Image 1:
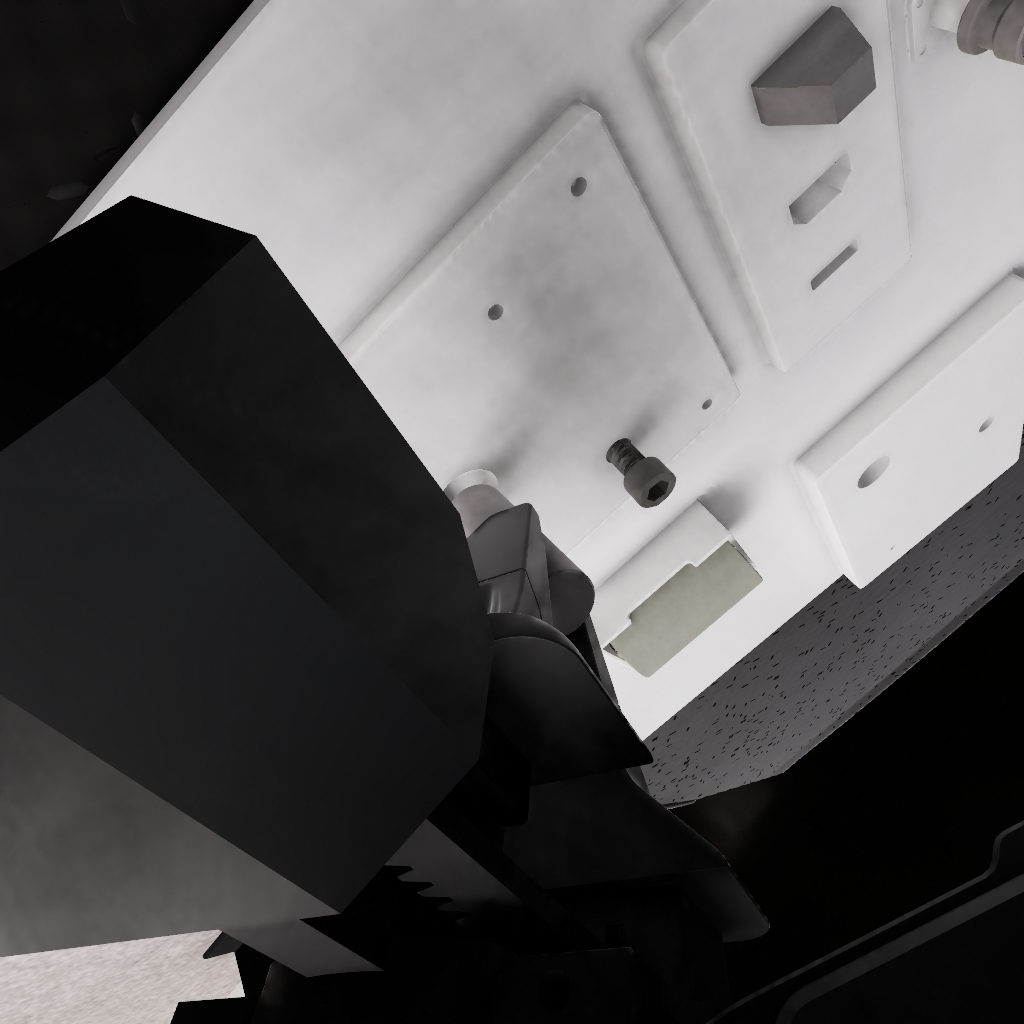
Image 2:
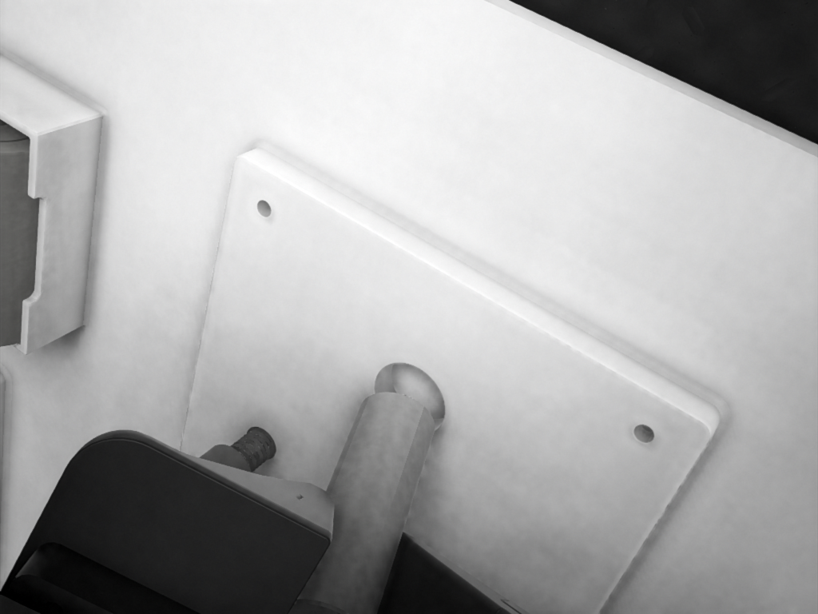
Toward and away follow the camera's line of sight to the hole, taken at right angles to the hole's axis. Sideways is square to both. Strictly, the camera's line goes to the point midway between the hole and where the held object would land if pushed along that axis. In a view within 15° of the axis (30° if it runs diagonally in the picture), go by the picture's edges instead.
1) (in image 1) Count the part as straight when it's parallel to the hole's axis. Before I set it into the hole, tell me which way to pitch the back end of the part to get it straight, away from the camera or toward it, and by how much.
Away from the camera by 20°
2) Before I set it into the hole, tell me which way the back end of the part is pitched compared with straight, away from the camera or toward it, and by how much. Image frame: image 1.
Toward the camera by 20°
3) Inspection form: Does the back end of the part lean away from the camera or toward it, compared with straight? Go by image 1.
The back end leans 20° toward the camera.
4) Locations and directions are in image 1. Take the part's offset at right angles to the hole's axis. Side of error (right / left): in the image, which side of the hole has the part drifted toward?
Left
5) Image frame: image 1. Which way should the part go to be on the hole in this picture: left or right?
right
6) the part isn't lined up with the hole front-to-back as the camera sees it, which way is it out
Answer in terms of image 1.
forward, toward the camera
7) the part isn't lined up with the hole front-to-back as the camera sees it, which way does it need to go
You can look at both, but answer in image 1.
back, away from the camera
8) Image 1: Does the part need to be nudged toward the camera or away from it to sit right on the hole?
Away from it
